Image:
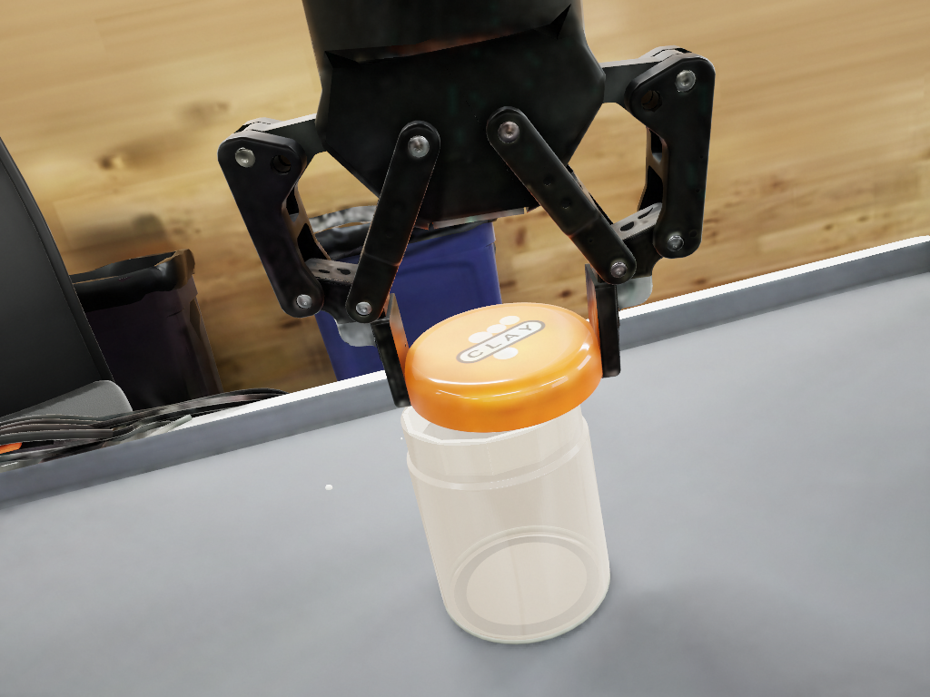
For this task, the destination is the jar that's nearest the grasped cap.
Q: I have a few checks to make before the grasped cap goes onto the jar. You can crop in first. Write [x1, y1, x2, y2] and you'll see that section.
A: [320, 210, 710, 600]
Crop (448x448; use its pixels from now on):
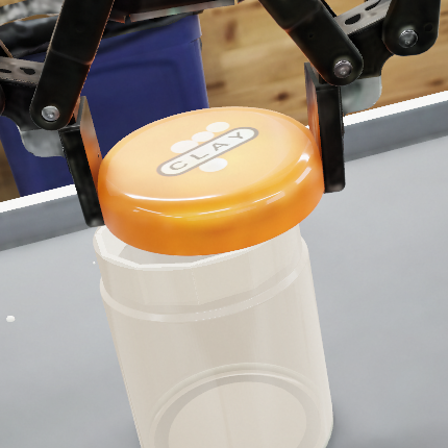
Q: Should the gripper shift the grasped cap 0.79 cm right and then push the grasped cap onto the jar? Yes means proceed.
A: No. That move goes the wrong way. Swing the grasped cap's rear end 8° away from the camera, pivoting on its leading end. Move the grasped cap 0.79 cm left. Then guide it straight on.
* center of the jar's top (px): [192, 218]
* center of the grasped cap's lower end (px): [211, 191]
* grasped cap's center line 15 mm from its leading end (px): [204, 151]
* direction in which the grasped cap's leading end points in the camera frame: [0.17, 0.87, 0.45]
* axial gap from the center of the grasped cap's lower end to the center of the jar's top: 0.74 cm
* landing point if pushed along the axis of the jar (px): [215, 212]
